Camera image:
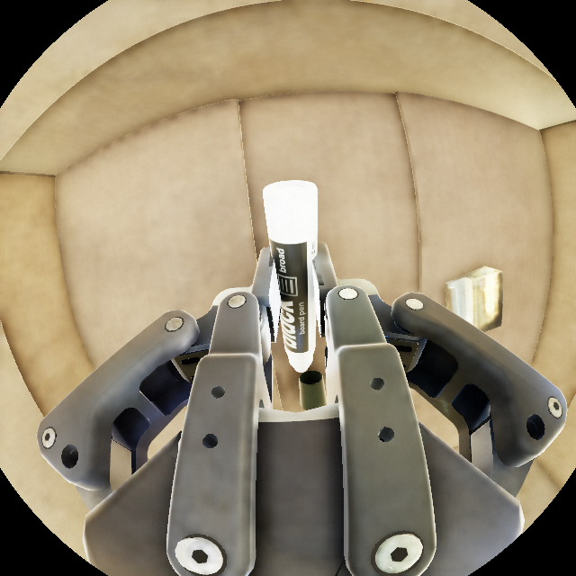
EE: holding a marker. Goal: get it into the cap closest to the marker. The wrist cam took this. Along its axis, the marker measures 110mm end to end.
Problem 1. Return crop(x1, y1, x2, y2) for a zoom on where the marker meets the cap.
crop(220, 280, 350, 410)
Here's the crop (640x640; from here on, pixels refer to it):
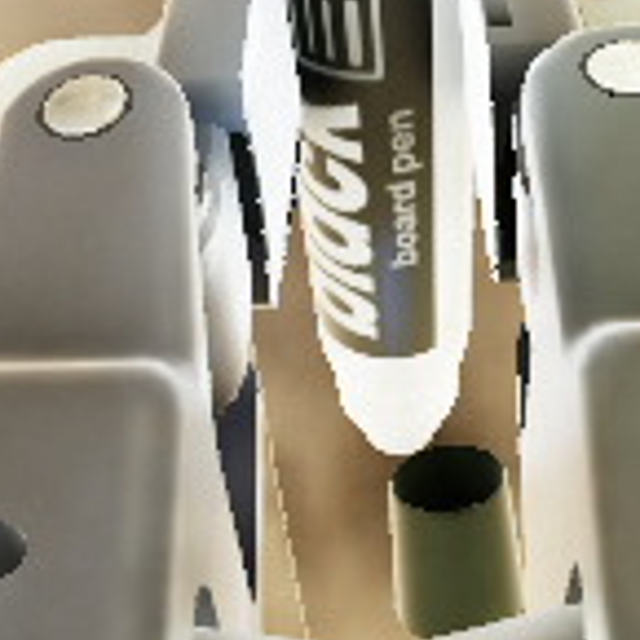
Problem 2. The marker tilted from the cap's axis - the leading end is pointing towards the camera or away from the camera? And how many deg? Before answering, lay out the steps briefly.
If it were straight, the marker would be seen about 56° from end-on
It's seen about 31° from end-on
Its tail end leans 56 - 31 = 25° towards the camera, so its leading end points away from the camera
Answer: Away, 25 degrees
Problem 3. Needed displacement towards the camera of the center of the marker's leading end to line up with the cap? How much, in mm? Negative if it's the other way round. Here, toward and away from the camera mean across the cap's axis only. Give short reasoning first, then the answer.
Leading end at (400, 428), cap at (447, 478)
Gap along the axis ≈ 6.7 mm
Pushed straight in, it lands at (405, 469)
Its miss has a component of 14.9 px away from the camera
Scale that way ≈ 4.4 px/mm
Offset = 14.9 / 4.4 = 3.4 mm
Answer: 3.4
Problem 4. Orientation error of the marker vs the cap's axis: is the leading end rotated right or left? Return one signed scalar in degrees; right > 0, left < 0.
-3
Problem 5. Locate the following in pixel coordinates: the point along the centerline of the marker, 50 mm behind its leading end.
(384, 161)
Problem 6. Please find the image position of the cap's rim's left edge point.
(391, 485)
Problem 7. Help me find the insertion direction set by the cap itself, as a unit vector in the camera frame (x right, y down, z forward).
[0.13, 0.96, 0.25]
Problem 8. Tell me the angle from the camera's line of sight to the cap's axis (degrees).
53 degrees
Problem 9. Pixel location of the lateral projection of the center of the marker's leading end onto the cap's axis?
(442, 437)
